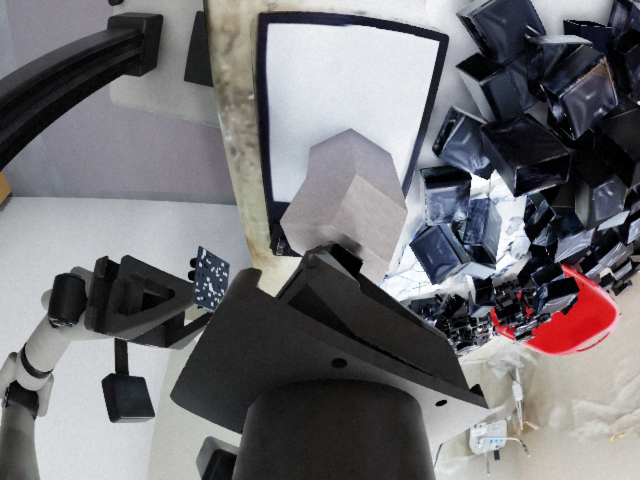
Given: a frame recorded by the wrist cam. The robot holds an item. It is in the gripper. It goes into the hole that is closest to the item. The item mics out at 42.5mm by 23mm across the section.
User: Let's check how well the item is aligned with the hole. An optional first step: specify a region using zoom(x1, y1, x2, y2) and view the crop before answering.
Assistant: zoom(290, 170, 410, 290)
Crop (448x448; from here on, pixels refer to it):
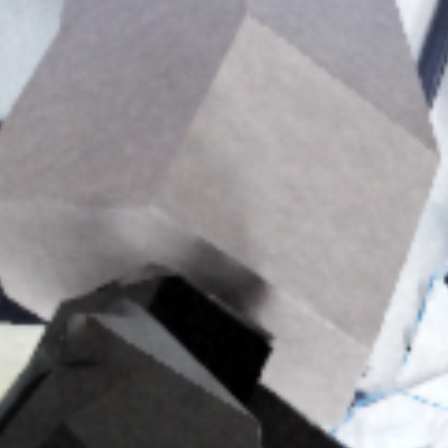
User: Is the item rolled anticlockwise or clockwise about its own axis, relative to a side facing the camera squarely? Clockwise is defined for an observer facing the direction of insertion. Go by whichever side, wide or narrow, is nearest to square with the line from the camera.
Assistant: clockwise
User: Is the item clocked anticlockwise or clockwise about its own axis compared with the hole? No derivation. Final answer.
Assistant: clockwise
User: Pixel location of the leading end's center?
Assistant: [160, 320]
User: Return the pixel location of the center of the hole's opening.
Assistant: [161, 321]
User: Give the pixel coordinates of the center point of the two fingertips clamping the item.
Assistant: [171, 371]
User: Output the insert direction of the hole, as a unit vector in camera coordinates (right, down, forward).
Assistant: [0.42, -0.83, 0.36]
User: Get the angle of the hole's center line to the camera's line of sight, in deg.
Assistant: 71°
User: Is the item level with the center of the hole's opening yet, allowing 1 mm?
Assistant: yes
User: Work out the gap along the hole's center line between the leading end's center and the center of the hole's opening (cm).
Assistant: 0.1 cm
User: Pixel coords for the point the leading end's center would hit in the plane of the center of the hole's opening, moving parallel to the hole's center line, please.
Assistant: [162, 316]
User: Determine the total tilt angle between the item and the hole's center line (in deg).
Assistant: 1°
